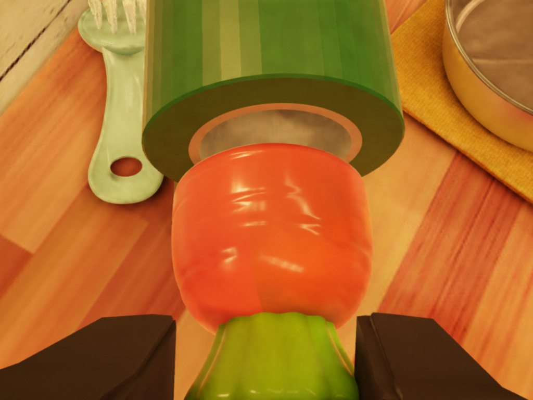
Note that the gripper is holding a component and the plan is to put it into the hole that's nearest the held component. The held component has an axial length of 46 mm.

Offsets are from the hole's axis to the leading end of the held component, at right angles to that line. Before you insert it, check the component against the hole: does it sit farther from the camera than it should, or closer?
Closer
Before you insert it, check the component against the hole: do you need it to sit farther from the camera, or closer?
Farther
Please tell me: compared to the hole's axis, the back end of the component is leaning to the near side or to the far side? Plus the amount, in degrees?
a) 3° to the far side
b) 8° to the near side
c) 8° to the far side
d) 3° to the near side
b
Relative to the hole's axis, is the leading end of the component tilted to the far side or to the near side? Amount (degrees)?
8° to the far side
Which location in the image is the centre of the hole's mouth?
(273, 150)
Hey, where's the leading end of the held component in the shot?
(267, 198)
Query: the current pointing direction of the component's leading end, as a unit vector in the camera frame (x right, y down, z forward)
[-0.04, -0.87, 0.50]
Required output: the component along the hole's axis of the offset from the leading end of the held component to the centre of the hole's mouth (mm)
23
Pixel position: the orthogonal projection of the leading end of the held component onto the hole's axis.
(278, 237)
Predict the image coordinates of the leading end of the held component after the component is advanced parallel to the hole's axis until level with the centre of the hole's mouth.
(262, 96)
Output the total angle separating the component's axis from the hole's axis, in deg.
8
